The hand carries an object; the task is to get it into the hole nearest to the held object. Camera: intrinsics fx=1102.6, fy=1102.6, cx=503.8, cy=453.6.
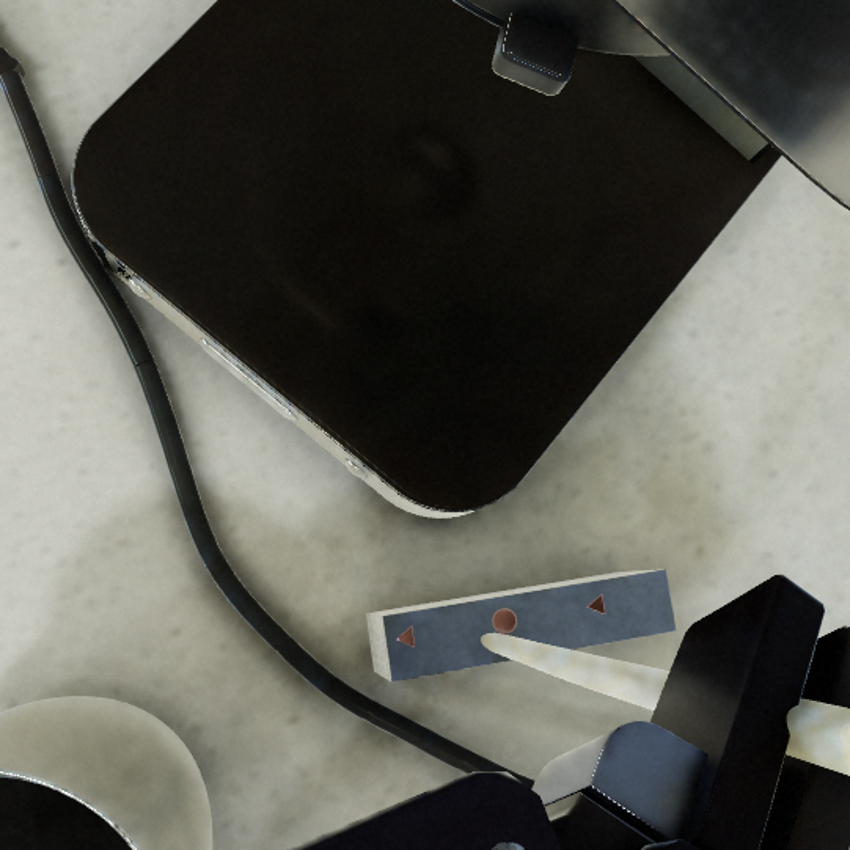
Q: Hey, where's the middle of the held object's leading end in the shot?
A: (484, 639)

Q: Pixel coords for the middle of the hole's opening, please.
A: (504, 621)

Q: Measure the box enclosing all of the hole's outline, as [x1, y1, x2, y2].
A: [494, 609, 515, 632]

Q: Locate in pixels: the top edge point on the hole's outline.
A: (504, 609)

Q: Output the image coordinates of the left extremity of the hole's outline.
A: (493, 621)

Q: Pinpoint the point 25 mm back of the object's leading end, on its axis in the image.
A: (500, 643)

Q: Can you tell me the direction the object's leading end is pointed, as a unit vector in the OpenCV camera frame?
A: [-0.19, 0.11, 0.97]

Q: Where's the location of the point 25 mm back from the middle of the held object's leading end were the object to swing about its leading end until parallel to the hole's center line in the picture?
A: (503, 642)

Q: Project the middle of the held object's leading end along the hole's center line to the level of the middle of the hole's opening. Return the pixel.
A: (477, 637)

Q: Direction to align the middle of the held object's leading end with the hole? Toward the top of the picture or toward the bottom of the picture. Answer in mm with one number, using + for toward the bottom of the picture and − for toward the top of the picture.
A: -5.0

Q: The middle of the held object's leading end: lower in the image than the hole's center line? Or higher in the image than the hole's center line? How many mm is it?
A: 5.0 mm lower

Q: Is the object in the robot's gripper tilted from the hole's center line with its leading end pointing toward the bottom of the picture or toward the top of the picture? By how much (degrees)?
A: 0.7 degrees up

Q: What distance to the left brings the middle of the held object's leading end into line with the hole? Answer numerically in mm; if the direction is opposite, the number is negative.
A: -8.6

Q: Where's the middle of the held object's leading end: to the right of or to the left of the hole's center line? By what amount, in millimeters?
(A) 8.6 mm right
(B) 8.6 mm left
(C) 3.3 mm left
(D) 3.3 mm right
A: B

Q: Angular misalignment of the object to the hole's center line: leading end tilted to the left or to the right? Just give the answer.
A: Right

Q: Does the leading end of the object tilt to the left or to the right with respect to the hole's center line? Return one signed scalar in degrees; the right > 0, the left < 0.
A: 1.7

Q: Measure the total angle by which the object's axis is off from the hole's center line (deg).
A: 1.8
